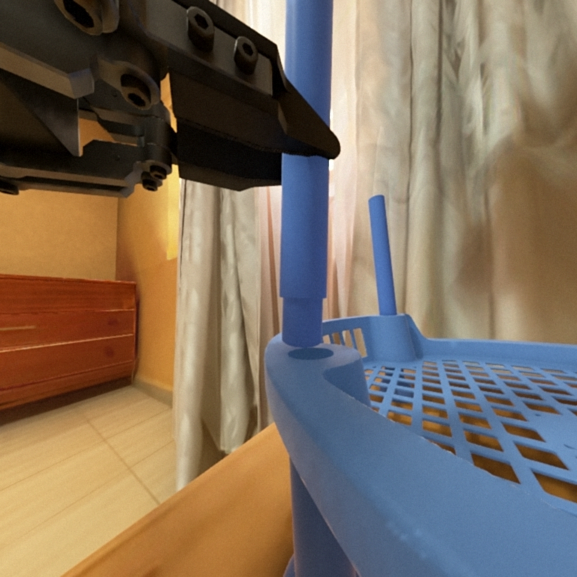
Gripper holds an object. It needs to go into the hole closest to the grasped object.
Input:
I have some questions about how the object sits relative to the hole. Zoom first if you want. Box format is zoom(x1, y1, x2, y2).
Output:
zoom(200, 210, 430, 440)
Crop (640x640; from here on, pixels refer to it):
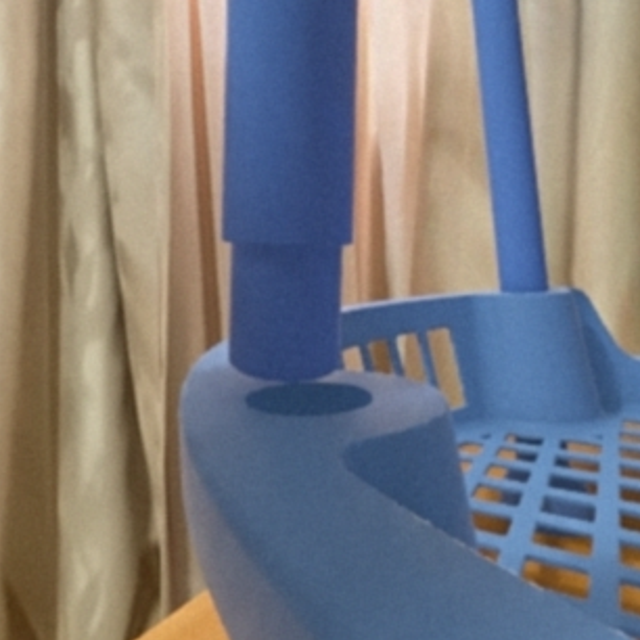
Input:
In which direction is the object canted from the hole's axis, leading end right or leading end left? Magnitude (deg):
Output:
5° left
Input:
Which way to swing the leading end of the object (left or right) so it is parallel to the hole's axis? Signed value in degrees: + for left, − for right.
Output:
-5
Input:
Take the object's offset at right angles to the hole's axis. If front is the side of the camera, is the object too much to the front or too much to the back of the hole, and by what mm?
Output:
Too much to the back, 6 mm.
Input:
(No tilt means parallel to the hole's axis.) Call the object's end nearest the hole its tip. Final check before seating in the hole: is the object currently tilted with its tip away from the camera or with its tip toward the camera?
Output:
It is tilted with its tip 5° away from the camera.
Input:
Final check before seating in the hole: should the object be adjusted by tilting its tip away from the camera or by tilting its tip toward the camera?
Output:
It should be adjusted by tilting its tip 5° toward the camera.
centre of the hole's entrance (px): (308, 397)
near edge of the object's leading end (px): (282, 384)
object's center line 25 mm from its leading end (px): (286, 211)
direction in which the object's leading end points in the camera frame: [-0.02, 1.00, 0.00]
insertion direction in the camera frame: [0.06, 0.99, -0.09]
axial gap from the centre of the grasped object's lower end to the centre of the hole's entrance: 3 mm
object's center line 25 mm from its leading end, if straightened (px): (274, 212)
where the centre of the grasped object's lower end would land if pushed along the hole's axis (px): (284, 387)
